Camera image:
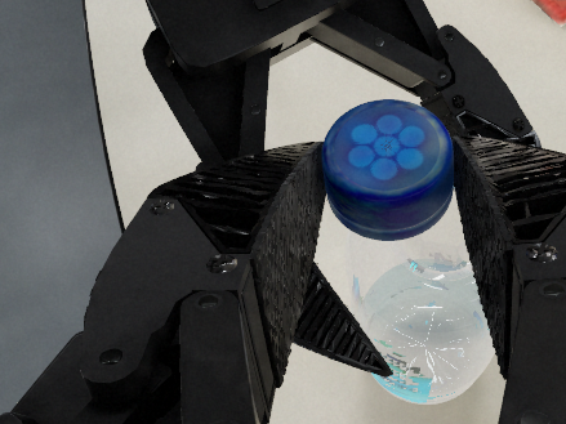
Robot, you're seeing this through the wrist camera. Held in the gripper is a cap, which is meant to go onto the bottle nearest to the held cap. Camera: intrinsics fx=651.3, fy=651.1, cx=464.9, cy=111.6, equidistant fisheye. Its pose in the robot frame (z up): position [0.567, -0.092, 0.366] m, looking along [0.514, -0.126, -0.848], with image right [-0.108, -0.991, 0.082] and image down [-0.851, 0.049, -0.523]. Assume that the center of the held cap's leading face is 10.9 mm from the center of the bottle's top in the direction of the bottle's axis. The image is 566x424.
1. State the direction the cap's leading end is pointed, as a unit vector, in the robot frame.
[-0.15, -0.01, -0.99]
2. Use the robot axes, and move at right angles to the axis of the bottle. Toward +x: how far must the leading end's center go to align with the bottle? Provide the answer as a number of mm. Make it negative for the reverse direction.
-1.2
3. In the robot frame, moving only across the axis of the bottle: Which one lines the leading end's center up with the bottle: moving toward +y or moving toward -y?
-y
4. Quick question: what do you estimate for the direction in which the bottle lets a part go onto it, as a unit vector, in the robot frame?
[0.00, 0.00, -1.00]
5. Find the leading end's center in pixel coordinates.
(389, 186)
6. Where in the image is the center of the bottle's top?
(446, 205)
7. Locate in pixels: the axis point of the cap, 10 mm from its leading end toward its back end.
(388, 163)
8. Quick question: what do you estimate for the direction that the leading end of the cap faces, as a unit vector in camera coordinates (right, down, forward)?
[-0.05, 0.65, 0.76]
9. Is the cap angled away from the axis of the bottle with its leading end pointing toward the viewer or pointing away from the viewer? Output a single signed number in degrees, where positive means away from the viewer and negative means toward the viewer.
-8.6
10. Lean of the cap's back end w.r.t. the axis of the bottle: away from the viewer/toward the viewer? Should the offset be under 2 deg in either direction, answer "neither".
Away
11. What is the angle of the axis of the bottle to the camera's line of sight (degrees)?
23.6
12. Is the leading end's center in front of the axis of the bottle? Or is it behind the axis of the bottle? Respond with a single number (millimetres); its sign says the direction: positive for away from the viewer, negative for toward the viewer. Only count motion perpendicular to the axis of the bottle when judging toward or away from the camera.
-0.6
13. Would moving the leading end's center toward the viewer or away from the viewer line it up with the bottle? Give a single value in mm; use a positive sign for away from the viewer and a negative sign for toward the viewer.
+0.6
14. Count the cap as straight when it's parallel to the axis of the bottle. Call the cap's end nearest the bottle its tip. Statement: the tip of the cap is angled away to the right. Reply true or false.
true
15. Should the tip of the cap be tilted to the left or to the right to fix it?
The tip should be tilted to the left.
